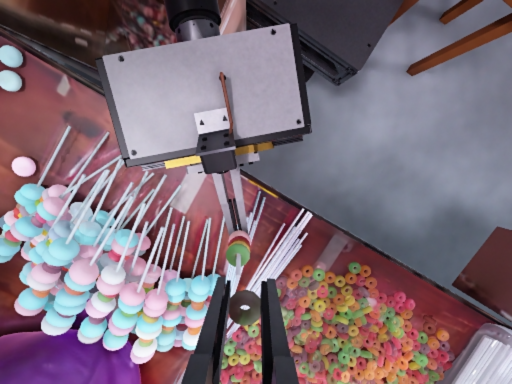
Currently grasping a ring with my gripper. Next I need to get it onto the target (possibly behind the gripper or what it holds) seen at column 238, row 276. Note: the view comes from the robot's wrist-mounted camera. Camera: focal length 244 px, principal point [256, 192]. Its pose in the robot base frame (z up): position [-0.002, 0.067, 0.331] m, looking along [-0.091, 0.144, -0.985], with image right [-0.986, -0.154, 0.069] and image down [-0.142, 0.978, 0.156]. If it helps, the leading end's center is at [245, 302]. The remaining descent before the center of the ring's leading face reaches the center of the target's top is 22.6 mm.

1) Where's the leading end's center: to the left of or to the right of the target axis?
right
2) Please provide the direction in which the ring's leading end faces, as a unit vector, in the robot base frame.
[-0.05, -0.03, -1.00]
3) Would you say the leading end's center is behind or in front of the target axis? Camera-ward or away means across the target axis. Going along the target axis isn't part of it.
behind
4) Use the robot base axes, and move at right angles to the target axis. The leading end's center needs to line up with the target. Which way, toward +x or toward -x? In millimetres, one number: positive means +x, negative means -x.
4
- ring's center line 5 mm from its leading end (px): [245, 309]
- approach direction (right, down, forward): [-0.07, -0.16, 0.99]
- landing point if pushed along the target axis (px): [244, 281]
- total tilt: 3.5 deg
